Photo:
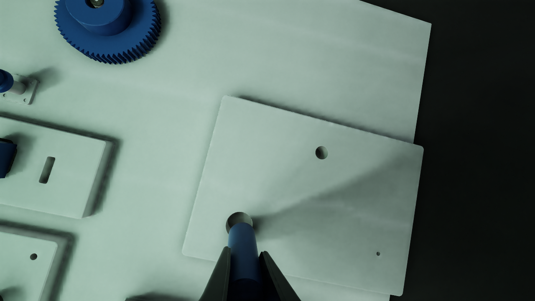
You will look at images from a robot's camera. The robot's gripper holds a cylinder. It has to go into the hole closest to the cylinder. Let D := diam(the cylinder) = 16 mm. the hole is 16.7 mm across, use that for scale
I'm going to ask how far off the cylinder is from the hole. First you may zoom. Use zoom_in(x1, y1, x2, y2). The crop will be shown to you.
zoom_in(190, 181, 310, 301)
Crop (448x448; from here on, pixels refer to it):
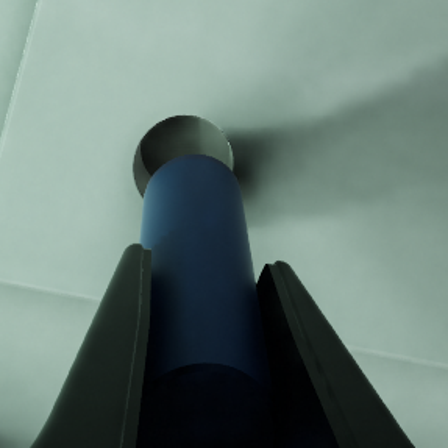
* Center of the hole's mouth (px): (183, 165)
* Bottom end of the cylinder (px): (192, 199)
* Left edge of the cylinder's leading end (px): (143, 199)
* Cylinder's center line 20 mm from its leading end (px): (194, 270)
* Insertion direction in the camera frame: [-0.11, 0.09, 0.99]
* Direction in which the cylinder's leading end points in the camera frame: [-0.14, -0.08, 0.99]
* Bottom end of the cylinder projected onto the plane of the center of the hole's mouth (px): (193, 190)
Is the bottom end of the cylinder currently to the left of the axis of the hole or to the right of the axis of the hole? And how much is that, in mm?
1.9 mm right
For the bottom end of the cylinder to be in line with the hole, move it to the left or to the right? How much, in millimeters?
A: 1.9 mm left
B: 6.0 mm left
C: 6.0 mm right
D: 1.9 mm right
A
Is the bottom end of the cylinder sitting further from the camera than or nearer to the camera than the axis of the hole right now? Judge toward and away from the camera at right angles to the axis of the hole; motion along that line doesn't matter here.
Further
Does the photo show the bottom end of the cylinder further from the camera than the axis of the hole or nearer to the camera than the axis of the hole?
Further
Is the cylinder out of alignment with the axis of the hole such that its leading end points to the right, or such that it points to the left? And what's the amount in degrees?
2 degrees left
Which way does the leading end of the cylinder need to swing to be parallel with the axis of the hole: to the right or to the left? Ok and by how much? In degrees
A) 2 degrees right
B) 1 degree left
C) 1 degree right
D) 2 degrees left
A
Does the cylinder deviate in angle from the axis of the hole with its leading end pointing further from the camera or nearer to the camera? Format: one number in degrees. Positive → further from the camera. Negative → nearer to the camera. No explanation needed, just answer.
-10
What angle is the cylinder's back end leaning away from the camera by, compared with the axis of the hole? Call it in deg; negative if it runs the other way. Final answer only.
10
